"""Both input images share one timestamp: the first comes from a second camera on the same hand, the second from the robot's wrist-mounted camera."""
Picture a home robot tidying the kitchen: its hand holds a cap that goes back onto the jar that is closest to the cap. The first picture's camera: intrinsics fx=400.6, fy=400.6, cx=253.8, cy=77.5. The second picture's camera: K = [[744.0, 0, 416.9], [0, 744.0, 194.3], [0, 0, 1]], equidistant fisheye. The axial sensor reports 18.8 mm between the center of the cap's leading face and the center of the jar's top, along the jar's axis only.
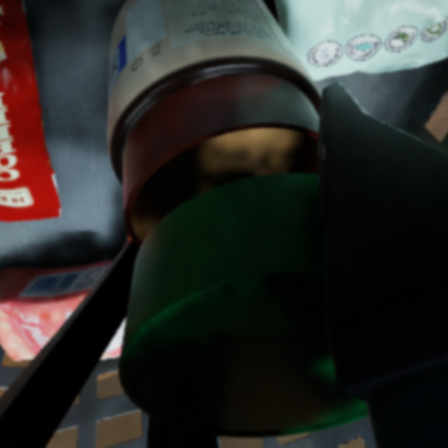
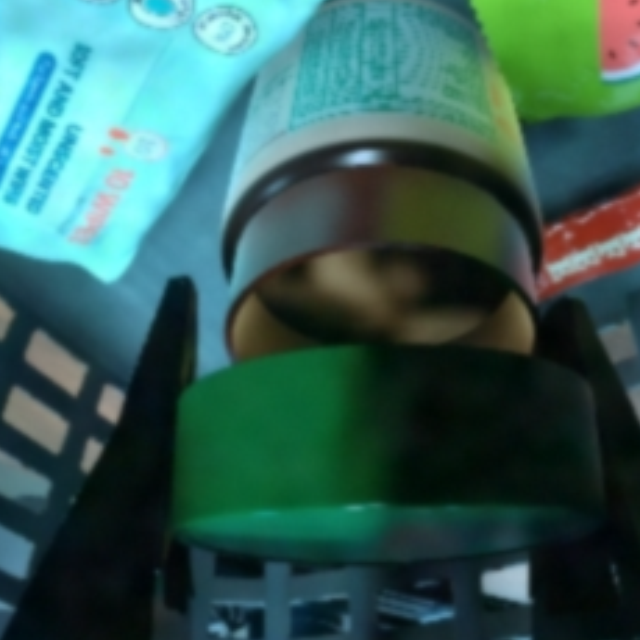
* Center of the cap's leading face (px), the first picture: (277, 274)
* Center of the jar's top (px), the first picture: (240, 203)
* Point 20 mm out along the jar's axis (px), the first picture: (260, 276)
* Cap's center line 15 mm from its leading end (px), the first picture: (286, 341)
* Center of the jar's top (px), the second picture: (383, 351)
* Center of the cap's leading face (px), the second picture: (385, 421)
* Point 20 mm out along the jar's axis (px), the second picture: (384, 446)
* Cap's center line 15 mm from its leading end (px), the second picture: (388, 511)
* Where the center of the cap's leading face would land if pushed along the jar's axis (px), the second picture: (384, 330)
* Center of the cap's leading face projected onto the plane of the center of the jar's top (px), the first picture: (256, 208)
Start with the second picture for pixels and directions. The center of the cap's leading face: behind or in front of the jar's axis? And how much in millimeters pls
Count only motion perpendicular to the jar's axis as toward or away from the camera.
6 mm in front
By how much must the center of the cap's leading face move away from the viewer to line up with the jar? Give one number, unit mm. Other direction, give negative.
+6
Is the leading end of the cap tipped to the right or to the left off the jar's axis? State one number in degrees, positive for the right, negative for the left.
-1
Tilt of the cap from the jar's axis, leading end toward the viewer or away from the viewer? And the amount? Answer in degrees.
13° toward
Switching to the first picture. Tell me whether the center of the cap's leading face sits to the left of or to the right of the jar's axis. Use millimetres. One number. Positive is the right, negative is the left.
+4
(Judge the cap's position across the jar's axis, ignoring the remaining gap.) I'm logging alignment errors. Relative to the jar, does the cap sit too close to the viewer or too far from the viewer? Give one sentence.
It sits too far from the viewer.
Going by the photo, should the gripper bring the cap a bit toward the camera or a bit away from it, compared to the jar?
A bit toward the camera, 5 mm.
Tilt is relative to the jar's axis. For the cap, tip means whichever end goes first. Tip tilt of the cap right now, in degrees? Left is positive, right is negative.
-9°
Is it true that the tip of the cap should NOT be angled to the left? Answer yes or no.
no
